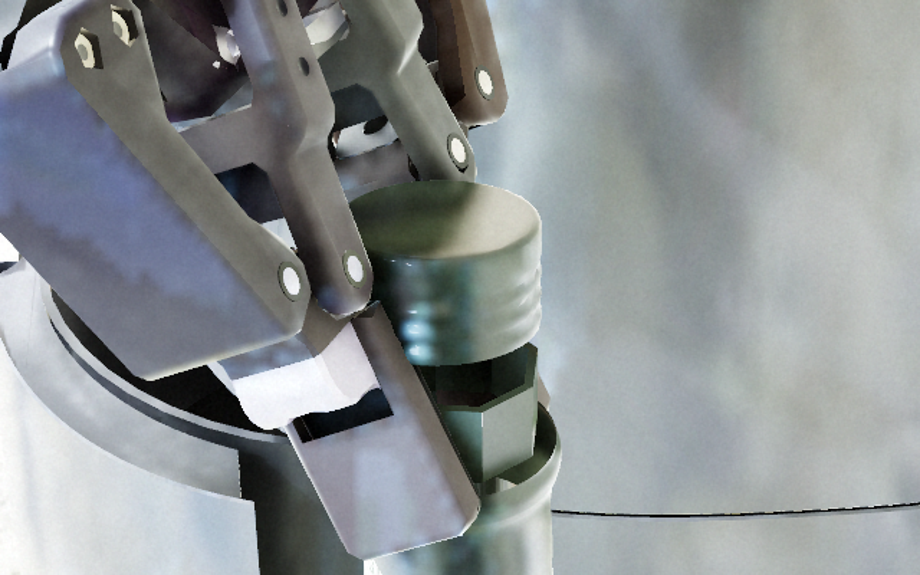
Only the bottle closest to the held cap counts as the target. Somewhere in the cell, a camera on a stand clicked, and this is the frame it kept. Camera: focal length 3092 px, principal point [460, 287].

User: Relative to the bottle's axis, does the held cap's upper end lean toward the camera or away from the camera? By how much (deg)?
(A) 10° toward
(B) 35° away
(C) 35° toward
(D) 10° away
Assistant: D
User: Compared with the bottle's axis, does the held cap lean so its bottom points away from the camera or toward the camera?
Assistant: Toward
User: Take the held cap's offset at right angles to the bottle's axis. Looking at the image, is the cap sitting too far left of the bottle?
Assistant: Yes
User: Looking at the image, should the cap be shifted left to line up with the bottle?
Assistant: No
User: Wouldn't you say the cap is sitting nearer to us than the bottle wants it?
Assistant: No
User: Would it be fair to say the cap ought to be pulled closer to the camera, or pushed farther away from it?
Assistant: pulled
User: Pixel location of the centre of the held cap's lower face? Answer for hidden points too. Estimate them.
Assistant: [439, 321]
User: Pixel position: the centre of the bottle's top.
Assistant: [457, 363]
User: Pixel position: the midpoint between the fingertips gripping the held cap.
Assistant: [457, 486]
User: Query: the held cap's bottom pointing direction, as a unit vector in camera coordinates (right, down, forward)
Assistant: [0.01, 0.91, 0.42]
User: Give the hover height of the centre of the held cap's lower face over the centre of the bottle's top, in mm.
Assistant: 5.1 mm
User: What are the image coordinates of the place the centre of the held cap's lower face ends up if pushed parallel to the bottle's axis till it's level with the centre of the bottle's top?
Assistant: [439, 348]
